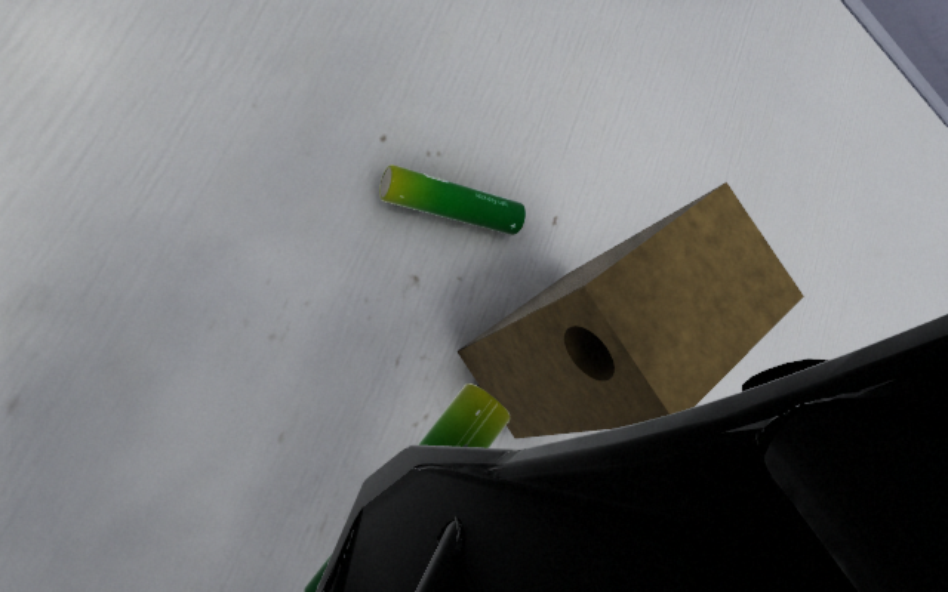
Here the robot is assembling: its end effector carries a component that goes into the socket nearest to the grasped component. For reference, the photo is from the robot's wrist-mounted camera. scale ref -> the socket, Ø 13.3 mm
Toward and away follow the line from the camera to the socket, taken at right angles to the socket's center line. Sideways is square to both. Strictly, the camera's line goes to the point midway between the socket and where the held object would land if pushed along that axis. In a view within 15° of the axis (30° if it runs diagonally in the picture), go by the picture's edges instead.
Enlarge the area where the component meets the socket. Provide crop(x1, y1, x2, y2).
crop(400, 210, 680, 490)
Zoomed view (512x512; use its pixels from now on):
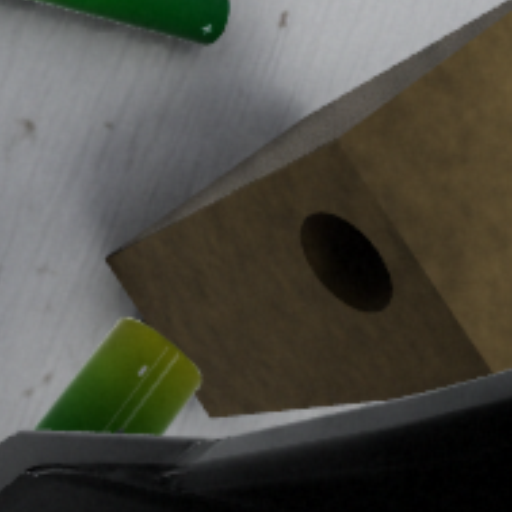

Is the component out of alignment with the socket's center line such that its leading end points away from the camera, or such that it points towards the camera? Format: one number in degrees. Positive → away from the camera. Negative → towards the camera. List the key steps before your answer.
If it were straight, the component would be seen about 68° from end-on
It's seen about 79° from end-on
Its rear end leans 79 - 68 = 11° away from the camera, so its leading end points towards the camera
Final answer: -11

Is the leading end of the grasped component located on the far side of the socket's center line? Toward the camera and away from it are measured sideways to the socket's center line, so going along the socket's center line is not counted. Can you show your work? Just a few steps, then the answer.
Leading end at (164, 346), socket at (344, 262)
Gap along the axis ≈ 25.1 mm
Pushed straight in, it lands at (330, 216)
Its miss has a component of 19.0 px towards the camera
Scale that way ≈ 4.91 px/mm
Offset = 19.0 / 4.91 = 3.9 mm
Final answer: No

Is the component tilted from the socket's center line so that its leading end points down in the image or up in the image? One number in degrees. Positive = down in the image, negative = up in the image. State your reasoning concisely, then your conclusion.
Leading end at (164, 346)
10 mm back along its center line: (101, 427)
If it were straight, that would be at (87, 406)
The difference has a component of 25.4 px down in the image
At about 10.55 px/mm, that's 25.4 / 10.55 = 2.4 mm
Its rear end leans asin(2.4 / 10) = 14° that way, so its leading end points up in the image
Final answer: -14
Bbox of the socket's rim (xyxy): [300, 212, 392, 312]
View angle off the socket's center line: 58 degrees
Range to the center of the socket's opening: 12.4 cm
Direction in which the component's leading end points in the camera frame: [0.61, -0.73, 0.30]
